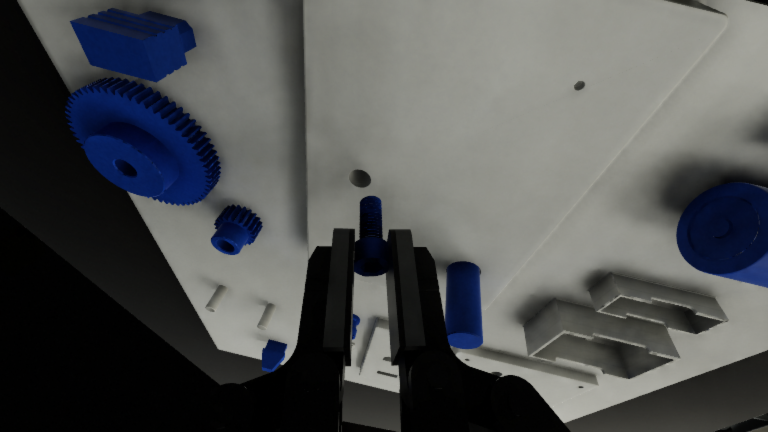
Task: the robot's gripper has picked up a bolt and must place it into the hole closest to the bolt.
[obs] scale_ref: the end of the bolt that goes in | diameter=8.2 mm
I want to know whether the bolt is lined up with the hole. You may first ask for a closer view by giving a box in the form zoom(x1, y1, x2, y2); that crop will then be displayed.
zoom(300, 150, 430, 280)
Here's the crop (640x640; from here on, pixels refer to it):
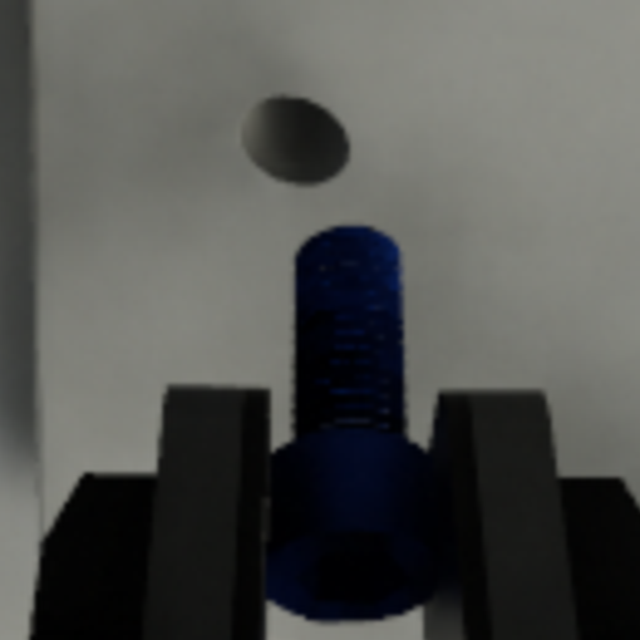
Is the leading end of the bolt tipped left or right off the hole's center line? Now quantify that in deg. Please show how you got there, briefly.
Leading end at (347, 257)
20 mm back along its center line: (350, 475)
If it were straight, that would be at (290, 452)
The difference has a component of 65.4 px right
At about 14.45 px/mm, that's 65.4 / 14.45 = 4.5 mm
Its back end leans asin(4.5 / 20) = 13° that way, so its leading end points left
Answer: Left, 13°
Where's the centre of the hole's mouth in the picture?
(293, 142)
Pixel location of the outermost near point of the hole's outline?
(306, 101)
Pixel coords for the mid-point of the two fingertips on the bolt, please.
(350, 547)
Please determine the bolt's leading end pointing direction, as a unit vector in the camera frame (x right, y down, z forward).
[-0.04, -0.78, 0.62]
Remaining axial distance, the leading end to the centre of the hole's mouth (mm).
11.1 mm
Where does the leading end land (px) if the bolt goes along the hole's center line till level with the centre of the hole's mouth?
(374, 168)
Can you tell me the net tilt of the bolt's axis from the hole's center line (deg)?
13°
